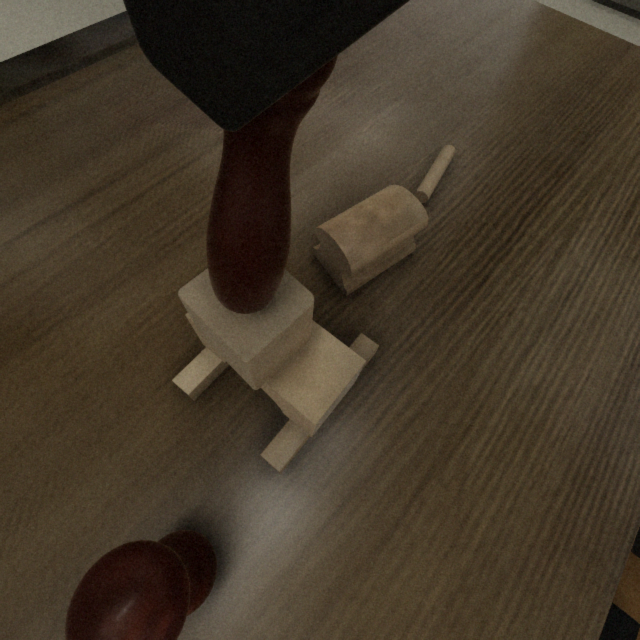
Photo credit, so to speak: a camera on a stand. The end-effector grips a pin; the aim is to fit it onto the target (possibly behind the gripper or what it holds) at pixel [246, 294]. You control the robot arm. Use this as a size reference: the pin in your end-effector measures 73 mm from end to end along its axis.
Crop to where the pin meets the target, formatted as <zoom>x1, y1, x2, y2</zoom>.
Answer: <zoom>100, 10, 460, 370</zoom>
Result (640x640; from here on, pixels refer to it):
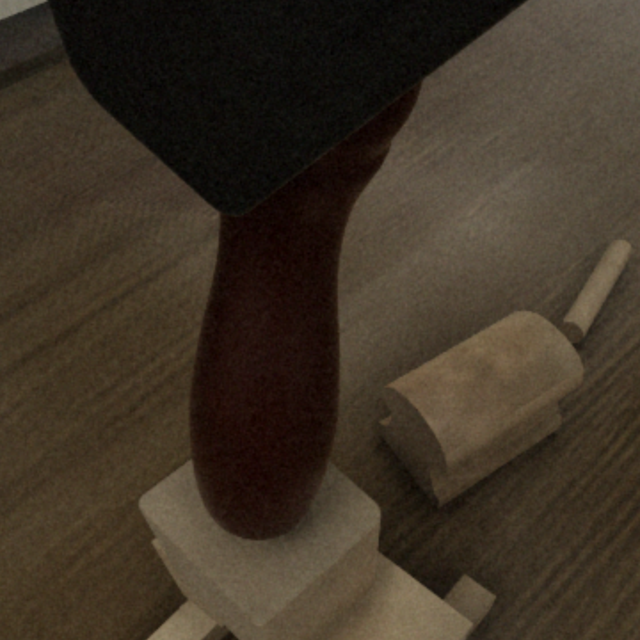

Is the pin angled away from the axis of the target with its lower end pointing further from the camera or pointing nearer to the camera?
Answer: Further

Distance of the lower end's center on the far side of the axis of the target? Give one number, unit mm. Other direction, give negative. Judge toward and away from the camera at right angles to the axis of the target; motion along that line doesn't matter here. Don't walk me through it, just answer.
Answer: 0.3

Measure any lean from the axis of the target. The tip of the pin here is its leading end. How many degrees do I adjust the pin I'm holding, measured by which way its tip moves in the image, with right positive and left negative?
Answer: 9°

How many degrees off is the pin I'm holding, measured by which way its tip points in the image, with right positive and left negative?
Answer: -9°
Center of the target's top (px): (261, 505)
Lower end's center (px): (257, 495)
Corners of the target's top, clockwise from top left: (130, 497), (263, 402), (389, 513), (257, 628)
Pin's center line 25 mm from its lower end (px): (267, 393)
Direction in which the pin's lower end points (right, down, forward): [-0.23, 0.42, 0.88]
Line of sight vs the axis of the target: 31°
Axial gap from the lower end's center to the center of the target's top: 3.0 mm
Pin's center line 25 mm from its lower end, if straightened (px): (232, 389)
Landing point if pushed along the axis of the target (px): (259, 504)
